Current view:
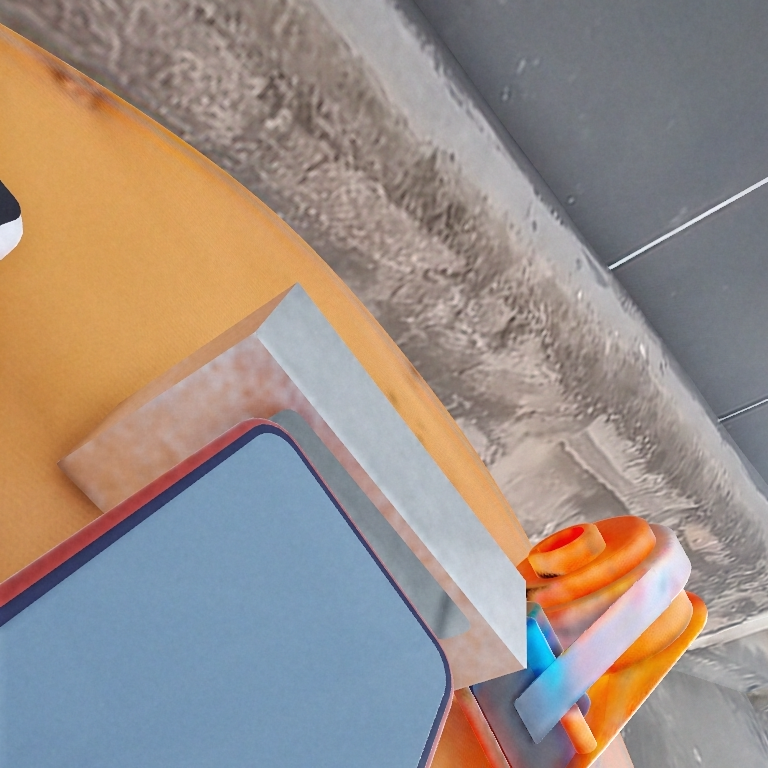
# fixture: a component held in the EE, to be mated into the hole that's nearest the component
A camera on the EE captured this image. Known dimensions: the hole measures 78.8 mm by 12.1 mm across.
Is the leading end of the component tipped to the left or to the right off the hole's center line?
Right
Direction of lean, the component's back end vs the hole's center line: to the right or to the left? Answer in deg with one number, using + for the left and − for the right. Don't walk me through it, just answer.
12
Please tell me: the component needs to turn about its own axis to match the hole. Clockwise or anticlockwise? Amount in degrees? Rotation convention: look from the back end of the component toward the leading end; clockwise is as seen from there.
Clockwise, 4°
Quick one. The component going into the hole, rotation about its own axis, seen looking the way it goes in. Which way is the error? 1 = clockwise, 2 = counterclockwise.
2
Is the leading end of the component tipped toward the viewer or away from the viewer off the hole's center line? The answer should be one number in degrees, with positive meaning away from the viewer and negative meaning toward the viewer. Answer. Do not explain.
6
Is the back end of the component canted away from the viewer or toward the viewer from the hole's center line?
Toward
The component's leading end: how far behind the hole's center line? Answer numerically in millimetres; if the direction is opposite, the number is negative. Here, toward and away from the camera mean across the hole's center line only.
-4.4
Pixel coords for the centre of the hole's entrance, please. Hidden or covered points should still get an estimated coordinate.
(371,533)
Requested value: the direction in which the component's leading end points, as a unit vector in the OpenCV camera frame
[0.34, -0.31, 0.89]
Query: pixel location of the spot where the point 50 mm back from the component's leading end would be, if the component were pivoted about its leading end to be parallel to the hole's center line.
(291,748)
